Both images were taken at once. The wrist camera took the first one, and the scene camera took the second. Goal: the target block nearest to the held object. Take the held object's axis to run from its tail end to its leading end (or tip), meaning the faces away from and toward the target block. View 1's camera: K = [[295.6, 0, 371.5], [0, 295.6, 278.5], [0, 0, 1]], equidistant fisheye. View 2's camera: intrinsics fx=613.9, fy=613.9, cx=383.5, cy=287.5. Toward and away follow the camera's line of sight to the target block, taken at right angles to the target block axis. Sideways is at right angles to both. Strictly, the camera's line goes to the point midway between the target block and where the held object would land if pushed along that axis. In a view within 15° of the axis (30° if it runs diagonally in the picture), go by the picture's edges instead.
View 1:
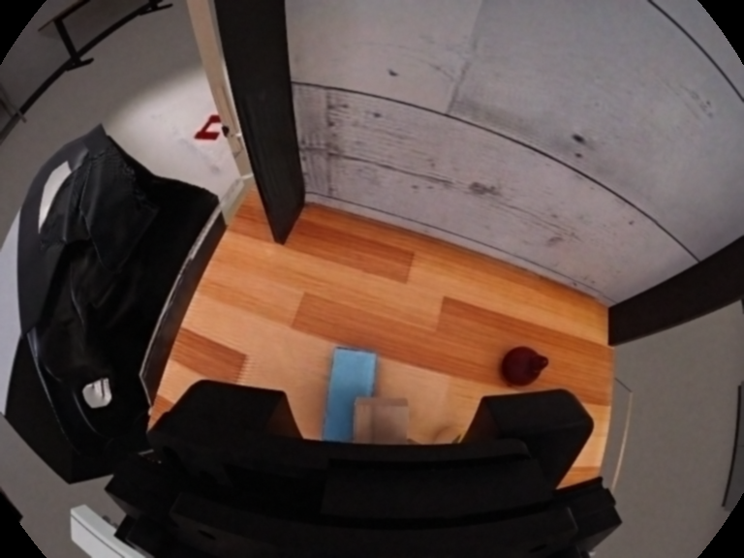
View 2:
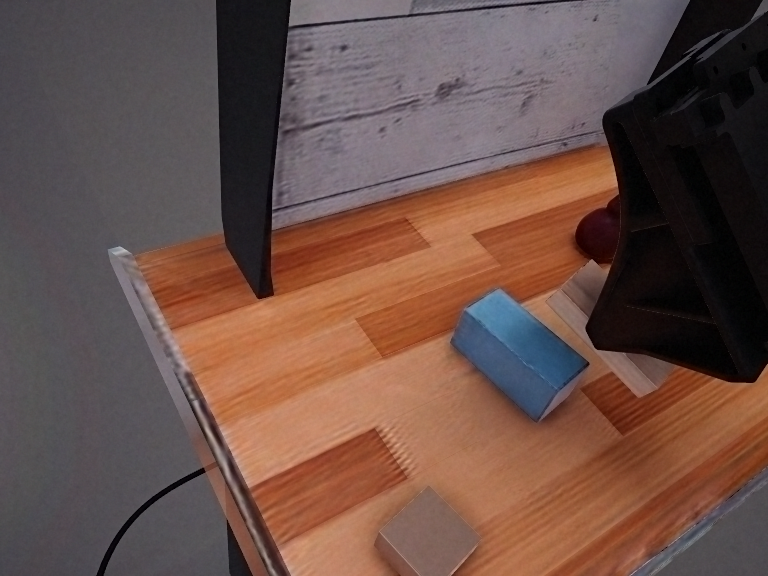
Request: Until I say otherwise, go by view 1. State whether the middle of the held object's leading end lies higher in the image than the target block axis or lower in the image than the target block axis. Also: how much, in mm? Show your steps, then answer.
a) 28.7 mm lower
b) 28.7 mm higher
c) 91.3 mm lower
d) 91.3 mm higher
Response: Leading end at x=380, y=446, target block at x=350, y=396
Gap along the axis ≈ 15.0 mm
Pushed straight on, it lands at x=377, y=441
Its miss has a component of 45.4 px toward the bottom of the picture
Scale that way ≈ 1.58 px/mm
Offset = 45.4 / 1.58 = 28.7 mm
Answer: a
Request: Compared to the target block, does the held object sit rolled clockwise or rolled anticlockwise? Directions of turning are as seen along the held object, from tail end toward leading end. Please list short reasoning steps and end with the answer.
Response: Across its leading end, its midline runs from x=355, y=445 to x=404, y=446
Matched to the target block, that would run from x=356, y=443 to x=404, y=448
So it's rolled about 6° anticlockwise
Answer: anticlockwise
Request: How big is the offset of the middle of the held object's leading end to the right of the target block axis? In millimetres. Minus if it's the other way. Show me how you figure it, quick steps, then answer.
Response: Leading end at x=380, y=446, target block at x=350, y=396
Gap along the axis ≈ 15.0 mm
Pushed straight on, it lands at x=377, y=441
Its miss has a component of 27.6 px to the right
Scale that way ≈ 1.64 px/mm
Offset = 27.6 / 1.64 = 16.8 mm
Answer: 16.8
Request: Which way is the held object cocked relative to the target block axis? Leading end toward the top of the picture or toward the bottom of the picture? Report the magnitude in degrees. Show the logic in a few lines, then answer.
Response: Leading end at x=380, y=446
10 mm back along its center line: x=379, y=454
If it were straight, that would be at x=382, y=449
The difference has a component of 4.6 px toward the bottom of the picture
At about 1.75 px/mm, that's 4.6 / 1.75 = 2.6 mm
Its tail end leans asin(2.6 / 10) = 15° that way, so its leading end points toward the top of the picture
Answer: up, 15°
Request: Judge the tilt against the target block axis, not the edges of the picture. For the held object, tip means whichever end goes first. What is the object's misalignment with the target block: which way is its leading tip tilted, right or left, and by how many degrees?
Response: Right, 8 degrees
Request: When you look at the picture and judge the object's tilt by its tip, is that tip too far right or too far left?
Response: The tip is too far right.
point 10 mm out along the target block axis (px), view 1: x=350, y=396
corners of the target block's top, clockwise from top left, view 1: x=334, y=345, x=378, y=351, x=367, y=446, x=320, y=440
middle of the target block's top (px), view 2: x=526, y=334
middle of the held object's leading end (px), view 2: x=605, y=332
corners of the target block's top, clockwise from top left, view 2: x=462, y=307, x=498, y=285, x=592, y=363, x=558, y=391
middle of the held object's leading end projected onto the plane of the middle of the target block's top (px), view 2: x=592, y=352
